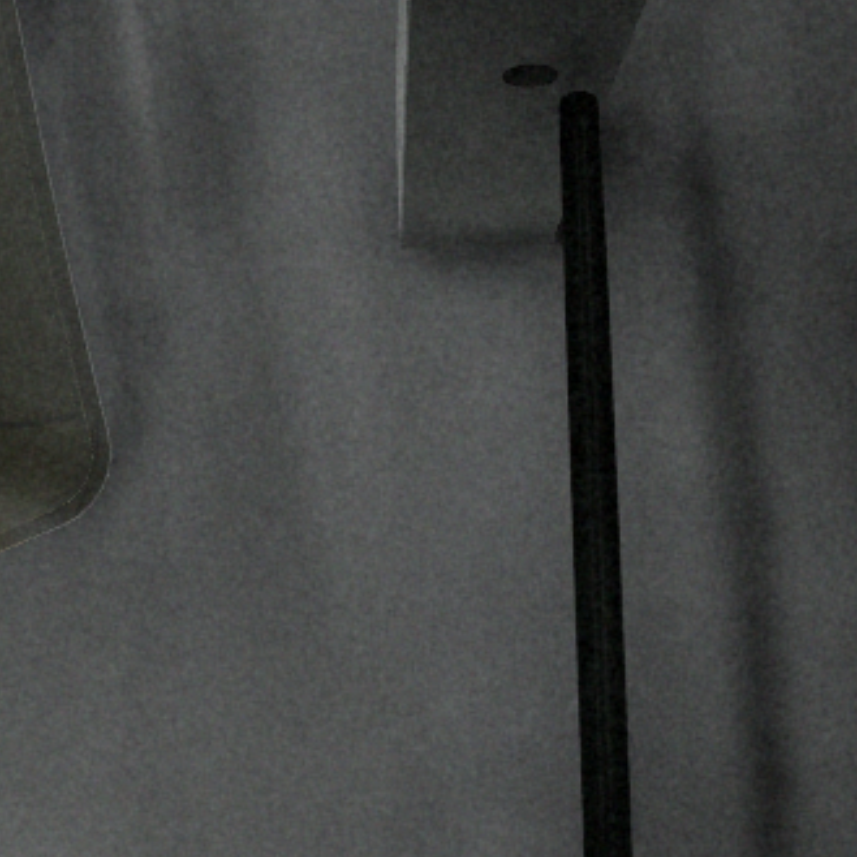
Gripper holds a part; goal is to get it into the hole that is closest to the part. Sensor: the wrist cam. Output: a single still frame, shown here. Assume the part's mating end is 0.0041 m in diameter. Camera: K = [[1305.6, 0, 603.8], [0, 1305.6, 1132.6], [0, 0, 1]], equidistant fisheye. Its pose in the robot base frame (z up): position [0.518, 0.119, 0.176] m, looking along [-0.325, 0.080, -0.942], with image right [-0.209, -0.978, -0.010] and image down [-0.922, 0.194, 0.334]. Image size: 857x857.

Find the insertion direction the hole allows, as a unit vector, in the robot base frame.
[0.99, -0.16, 0.00]
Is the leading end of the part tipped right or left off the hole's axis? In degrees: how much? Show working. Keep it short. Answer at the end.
Leading end at (578, 94)
50 mm back along its center line: (597, 575)
If it were straight, that would be at (602, 575)
The difference has a component of 5.1 px left
At about 10.84 px/mm, that's 5.1 / 10.84 = 0.5 mm
Its tail end leans asin(0.5 / 50) = 1° that way, so its leading end points right
=> Right, 1°
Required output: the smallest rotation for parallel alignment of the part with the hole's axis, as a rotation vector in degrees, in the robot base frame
[0, -1, 1]
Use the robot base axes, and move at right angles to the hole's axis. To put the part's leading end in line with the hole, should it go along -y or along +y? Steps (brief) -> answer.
Move right ≈ -4.5 mm, along [-0.16, -0.99, -0.03]
Move farther from the camera ≈ -2.1 mm, along [0.00, 0.03, -1.00]
y: -4.5 × -0.99 + -2.1 × 0.03 = 4.4 mm
=> +y
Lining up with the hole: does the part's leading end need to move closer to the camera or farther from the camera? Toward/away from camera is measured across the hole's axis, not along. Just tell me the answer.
Closer
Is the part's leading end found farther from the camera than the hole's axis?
Yes
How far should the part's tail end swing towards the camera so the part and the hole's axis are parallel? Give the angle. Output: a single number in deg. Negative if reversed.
-1
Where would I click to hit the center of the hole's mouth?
(530, 75)
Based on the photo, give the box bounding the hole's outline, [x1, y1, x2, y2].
[501, 64, 559, 87]
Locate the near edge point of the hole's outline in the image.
(529, 64)
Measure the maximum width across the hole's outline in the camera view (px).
57 px
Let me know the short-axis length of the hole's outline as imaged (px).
23 px
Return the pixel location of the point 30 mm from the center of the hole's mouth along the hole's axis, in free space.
(543, 354)
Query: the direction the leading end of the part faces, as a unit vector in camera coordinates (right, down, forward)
[-0.04, -0.95, -0.32]
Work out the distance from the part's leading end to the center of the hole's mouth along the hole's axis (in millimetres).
1.5 mm
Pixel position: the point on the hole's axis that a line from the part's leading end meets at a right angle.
(530, 88)
